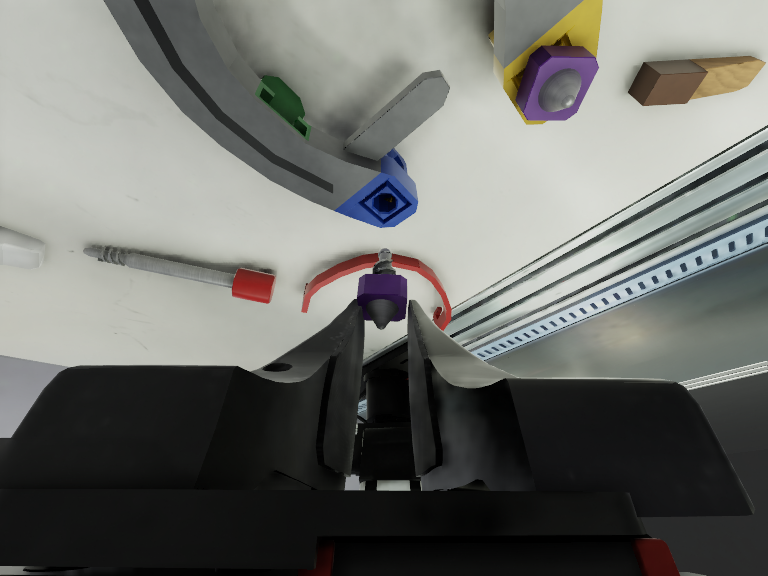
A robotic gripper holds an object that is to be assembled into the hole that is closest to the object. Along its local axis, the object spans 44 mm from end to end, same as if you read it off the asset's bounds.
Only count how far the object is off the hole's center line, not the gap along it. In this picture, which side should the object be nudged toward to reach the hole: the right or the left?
It should be nudged toward the right.
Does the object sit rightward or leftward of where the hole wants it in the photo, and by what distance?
Leftward, 1 mm
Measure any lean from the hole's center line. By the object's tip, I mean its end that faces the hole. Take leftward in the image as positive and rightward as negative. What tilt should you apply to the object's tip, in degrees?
4.3°
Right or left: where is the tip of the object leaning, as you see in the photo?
right
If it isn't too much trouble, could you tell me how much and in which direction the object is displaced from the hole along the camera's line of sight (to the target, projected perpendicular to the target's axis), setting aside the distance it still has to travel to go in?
9 mm away from the camera
